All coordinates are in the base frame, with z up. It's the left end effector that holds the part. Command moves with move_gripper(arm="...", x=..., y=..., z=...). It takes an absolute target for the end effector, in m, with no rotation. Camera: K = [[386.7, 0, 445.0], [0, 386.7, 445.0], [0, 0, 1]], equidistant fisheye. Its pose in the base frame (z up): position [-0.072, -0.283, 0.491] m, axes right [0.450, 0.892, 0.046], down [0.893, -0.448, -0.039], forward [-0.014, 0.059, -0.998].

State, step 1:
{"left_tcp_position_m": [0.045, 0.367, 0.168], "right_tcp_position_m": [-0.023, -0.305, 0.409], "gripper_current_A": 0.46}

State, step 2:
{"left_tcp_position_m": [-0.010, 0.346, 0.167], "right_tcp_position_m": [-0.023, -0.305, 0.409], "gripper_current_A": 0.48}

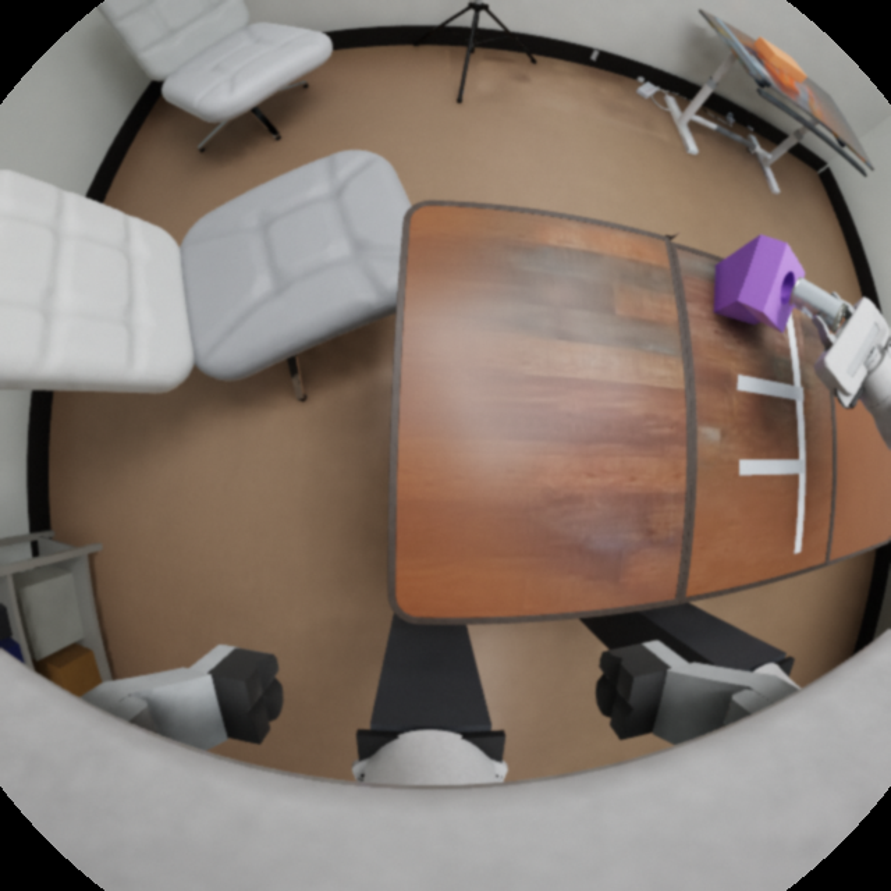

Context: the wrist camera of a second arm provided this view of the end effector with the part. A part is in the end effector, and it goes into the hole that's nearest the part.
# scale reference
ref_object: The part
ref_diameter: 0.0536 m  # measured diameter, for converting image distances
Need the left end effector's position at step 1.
[0.045, 0.367, 0.168]
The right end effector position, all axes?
[-0.023, -0.305, 0.409]
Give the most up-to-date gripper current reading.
0.48 A
